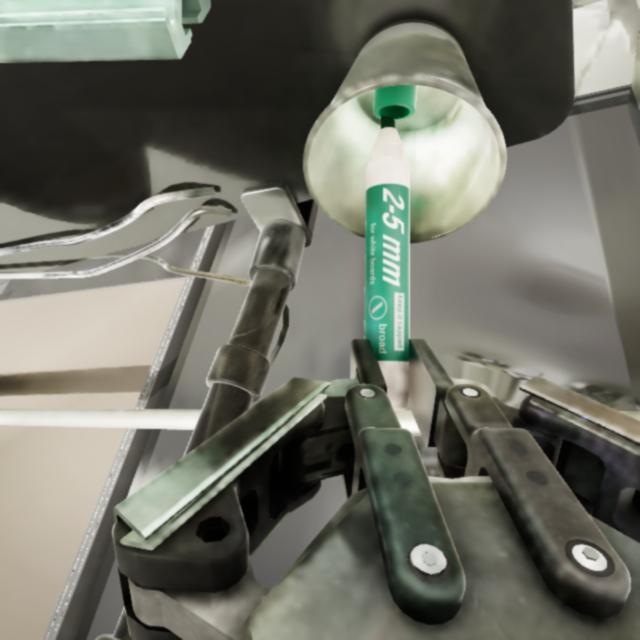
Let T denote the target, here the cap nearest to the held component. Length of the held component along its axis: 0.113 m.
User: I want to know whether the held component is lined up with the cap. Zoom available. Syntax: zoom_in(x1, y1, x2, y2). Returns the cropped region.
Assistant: zoom_in(320, 80, 440, 200)
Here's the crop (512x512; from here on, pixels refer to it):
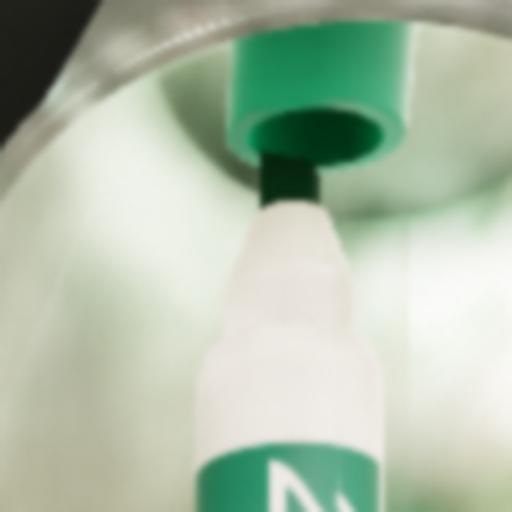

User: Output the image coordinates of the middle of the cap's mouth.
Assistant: (315, 138)

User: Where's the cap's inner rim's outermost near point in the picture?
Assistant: (317, 107)

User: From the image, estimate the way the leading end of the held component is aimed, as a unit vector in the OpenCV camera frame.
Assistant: [0.02, -1.00, 0.09]

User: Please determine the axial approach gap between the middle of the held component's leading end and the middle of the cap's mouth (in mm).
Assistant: 1.5 mm

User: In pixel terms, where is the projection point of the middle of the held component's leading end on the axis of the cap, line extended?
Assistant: (314, 154)

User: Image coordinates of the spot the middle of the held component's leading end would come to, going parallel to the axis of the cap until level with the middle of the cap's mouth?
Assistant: (284, 137)

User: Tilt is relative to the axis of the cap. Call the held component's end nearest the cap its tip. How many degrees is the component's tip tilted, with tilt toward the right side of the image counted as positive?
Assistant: -2°

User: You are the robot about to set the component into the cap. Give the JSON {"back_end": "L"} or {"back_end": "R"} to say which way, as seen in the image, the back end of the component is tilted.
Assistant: {"back_end": "R"}

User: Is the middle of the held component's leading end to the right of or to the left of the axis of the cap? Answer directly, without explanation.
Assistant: Left

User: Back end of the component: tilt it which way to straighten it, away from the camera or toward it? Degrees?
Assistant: Away from the camera, 6°

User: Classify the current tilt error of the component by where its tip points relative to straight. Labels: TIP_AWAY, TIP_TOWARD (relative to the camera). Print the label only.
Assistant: TIP_AWAY
